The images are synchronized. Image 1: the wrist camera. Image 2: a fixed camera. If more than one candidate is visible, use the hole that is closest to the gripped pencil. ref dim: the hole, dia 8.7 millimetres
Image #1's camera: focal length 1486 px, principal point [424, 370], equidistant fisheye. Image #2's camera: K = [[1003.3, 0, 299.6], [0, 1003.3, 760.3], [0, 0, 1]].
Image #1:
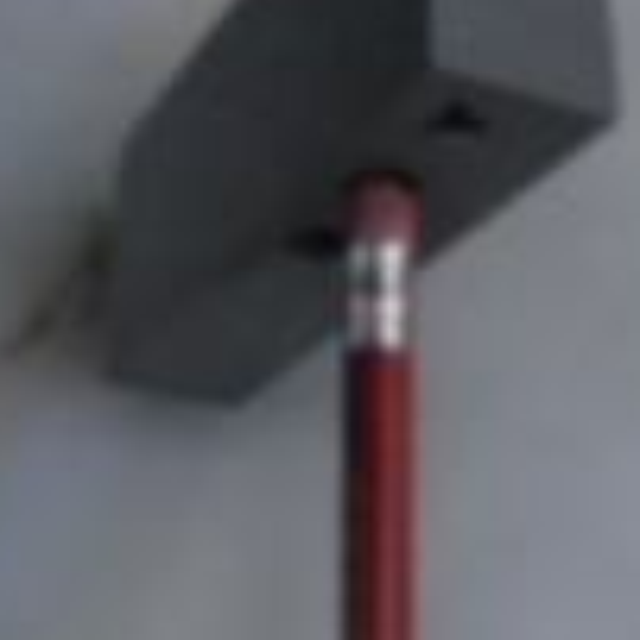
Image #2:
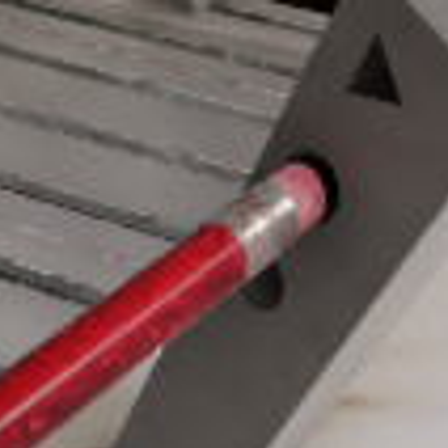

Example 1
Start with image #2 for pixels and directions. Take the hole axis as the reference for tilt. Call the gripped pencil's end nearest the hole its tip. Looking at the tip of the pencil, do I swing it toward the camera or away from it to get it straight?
Away
